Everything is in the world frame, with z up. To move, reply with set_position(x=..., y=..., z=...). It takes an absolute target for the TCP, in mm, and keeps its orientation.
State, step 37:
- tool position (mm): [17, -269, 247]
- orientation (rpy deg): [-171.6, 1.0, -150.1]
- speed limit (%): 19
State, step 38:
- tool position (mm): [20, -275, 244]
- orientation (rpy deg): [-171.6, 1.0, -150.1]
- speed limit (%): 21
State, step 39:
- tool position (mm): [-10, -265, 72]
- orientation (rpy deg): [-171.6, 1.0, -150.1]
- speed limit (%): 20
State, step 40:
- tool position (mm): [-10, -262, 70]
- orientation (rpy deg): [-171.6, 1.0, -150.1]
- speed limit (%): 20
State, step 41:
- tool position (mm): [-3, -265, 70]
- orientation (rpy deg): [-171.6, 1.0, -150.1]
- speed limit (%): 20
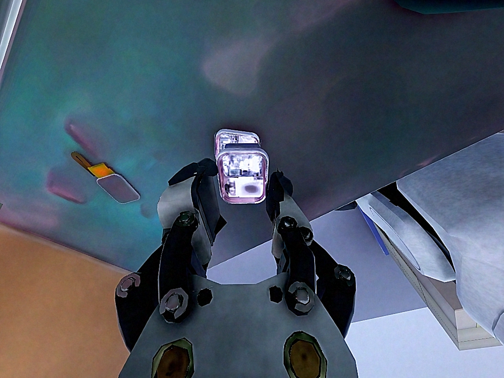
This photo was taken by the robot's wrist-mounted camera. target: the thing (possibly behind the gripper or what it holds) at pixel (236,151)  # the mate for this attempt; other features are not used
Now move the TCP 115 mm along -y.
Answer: set_position(x=-3, y=-380, z=70)
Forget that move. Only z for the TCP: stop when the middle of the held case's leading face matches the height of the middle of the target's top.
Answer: set_position(x=-3, y=-265, z=22)
